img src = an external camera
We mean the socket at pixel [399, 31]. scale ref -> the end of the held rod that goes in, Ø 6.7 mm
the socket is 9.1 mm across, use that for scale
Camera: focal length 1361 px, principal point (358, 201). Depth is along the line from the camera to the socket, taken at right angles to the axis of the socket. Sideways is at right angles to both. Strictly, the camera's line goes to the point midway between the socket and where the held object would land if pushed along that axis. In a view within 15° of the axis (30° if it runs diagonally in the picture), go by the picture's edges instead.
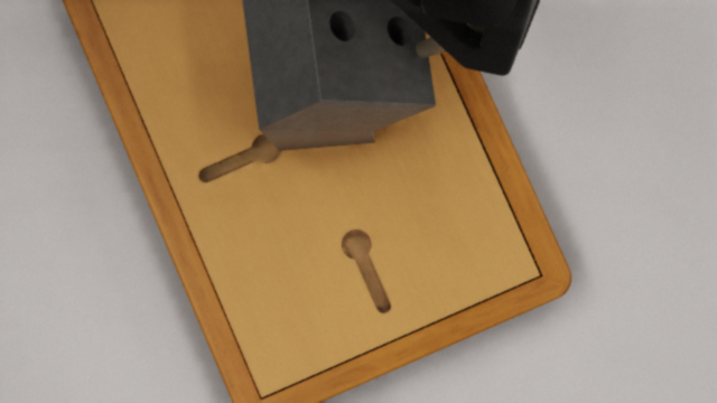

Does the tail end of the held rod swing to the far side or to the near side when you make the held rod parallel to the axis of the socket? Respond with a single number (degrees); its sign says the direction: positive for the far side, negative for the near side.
4

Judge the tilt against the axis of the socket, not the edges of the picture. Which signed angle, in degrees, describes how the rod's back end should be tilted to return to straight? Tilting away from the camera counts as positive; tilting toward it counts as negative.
+4°

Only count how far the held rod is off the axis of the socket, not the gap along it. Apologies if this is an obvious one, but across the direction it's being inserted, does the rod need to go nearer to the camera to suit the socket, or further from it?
nearer

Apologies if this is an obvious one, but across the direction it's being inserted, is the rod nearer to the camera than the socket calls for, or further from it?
further

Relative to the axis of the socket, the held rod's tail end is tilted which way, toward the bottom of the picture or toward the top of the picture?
down

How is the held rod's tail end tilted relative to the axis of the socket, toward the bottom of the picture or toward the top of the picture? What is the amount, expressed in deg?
3 deg down

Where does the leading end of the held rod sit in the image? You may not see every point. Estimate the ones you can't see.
(421, 49)

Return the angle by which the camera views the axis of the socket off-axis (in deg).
44

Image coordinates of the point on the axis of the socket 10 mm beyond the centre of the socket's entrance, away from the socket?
(420, 20)

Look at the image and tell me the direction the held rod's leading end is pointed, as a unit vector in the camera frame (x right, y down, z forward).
[-0.58, 0.13, 0.80]

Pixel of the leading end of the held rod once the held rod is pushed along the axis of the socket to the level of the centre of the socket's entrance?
(414, 53)

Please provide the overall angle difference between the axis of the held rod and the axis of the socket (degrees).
5
